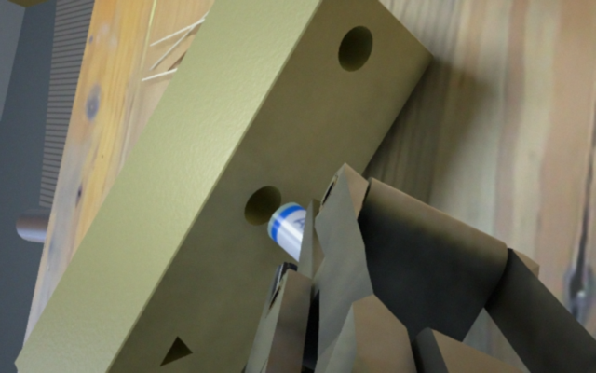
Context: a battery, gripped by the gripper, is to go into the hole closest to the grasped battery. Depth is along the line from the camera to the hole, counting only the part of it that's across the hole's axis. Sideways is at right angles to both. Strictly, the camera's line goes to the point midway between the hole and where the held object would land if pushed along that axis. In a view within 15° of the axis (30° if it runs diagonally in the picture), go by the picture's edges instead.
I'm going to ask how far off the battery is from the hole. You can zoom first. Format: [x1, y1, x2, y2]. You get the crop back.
[210, 180, 310, 280]
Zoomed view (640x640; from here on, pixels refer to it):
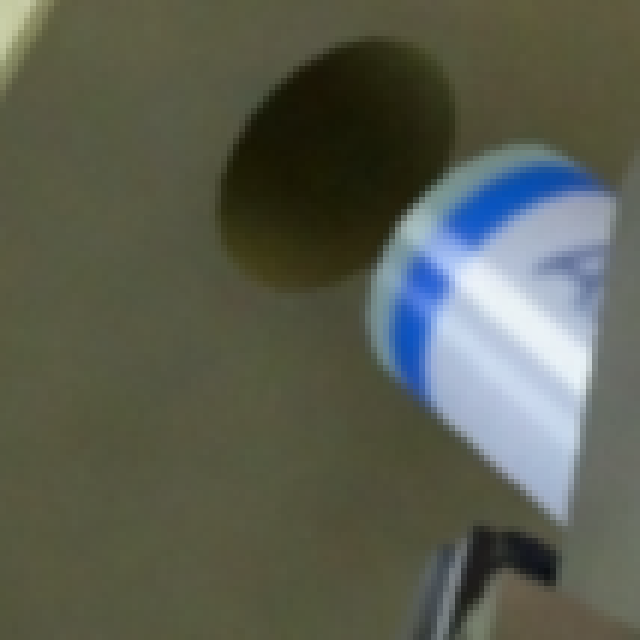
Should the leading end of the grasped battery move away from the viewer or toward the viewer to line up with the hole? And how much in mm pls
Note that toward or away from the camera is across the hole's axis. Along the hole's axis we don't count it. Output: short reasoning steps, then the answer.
Leading end at (474, 261), hole at (339, 166)
Gap along the axis ≈ 8.4 mm
Pushed straight in, it lands at (379, 182)
Its miss has a component of 41.4 px away from the viewer
Scale that way ≈ 13.0 px/mm
Offset = 41.4 / 13.0 = 3.2 mm
Final answer: 3.2 mm toward
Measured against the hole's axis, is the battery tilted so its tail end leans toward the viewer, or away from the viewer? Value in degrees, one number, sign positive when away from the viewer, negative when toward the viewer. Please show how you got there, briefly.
Leading end at (474, 261)
10 mm back along its center line: (596, 363)
If it were straight, that would be at (595, 361)
The difference has a component of 1.5 px away from the viewer
At about 12.53 px/mm, that's 1.5 / 12.53 = 0.1 mm
Its tail end leans asin(0.1 / 10) = 1° that way, so its leading end points toward the viewer
Final answer: 1
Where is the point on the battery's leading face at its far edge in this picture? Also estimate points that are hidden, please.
(540, 316)
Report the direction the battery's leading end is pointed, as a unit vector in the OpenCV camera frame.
[-0.61, -0.46, 0.65]
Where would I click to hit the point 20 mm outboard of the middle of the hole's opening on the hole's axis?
(575, 363)
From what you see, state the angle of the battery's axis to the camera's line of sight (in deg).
51
